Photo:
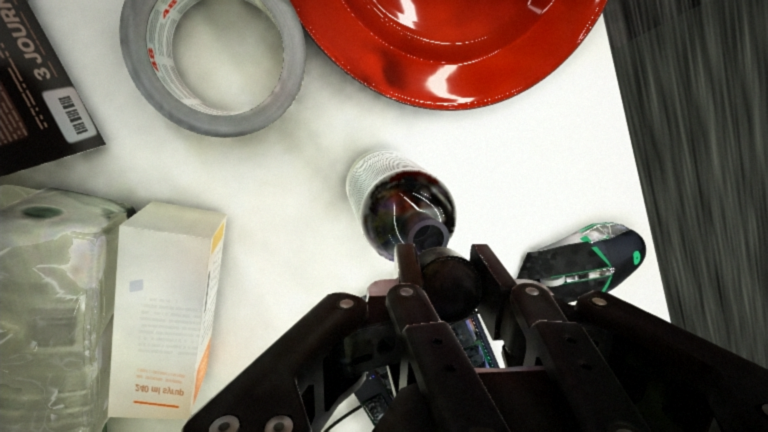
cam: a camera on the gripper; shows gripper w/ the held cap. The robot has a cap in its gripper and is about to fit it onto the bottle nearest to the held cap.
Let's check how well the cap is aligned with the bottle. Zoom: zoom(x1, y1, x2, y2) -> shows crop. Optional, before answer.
zoom(350, 160, 500, 310)
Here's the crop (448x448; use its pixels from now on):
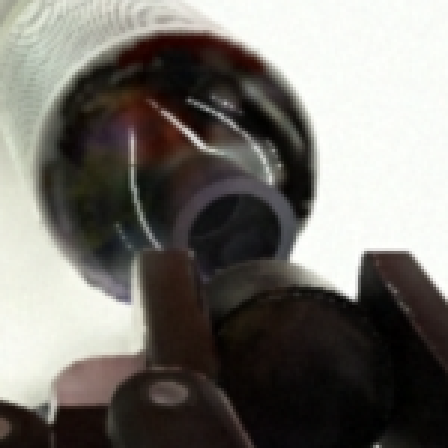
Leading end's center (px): x=264, y=350
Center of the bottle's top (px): x=234, y=238
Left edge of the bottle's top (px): x=171, y=243
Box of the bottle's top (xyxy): [172, 177, 296, 297]
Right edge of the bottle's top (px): x=296, y=234
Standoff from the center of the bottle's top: 38.1 mm
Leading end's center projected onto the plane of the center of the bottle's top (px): x=194, y=253
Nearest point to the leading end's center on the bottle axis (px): x=313, y=332

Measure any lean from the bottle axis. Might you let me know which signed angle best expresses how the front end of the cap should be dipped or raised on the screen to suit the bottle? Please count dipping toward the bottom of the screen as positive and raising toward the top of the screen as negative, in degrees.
-12°

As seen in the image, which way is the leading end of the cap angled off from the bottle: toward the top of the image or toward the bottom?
bottom

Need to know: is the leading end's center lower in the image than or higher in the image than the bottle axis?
Lower

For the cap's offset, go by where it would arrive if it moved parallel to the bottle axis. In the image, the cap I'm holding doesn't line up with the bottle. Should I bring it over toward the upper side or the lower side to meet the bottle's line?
upper

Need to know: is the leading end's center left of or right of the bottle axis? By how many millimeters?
Left, 7.2 mm
